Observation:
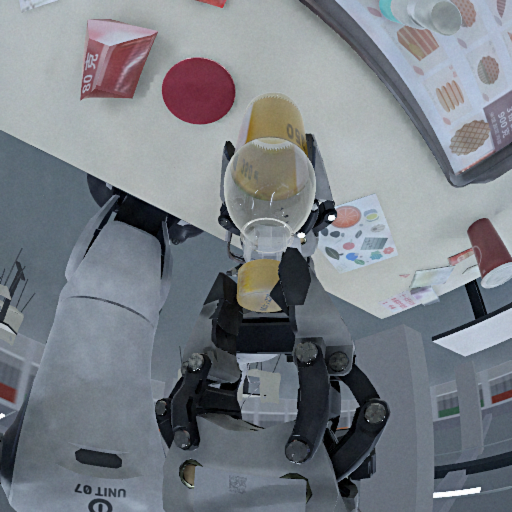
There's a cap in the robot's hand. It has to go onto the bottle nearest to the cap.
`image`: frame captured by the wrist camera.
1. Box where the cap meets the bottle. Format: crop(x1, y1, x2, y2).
crop(230, 220, 330, 320)
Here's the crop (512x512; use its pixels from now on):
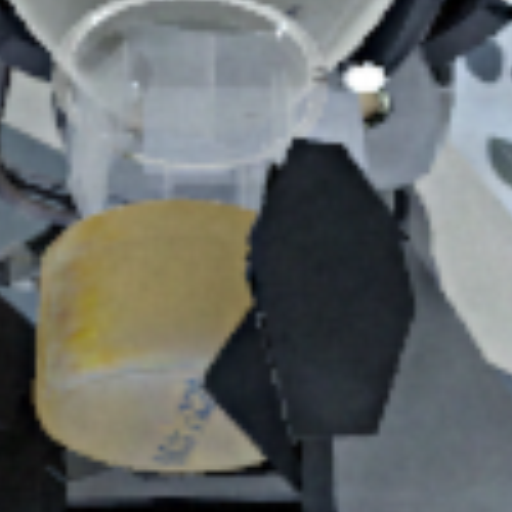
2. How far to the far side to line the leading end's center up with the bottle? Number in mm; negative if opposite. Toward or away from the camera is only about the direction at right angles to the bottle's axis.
-4
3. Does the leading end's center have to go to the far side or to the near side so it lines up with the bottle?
near side
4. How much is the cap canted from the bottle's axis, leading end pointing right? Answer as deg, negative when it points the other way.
-1
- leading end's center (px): (182, 272)
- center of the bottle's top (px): (183, 206)
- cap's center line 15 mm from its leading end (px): (179, 405)
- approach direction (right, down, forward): [0.06, -0.82, 0.56]
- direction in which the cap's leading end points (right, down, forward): [0.03, -0.83, 0.55]
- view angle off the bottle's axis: 56°
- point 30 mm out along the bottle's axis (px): (171, 478)
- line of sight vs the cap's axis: 60°
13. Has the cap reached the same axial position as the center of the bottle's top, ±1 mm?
no
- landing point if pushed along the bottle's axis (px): (183, 229)
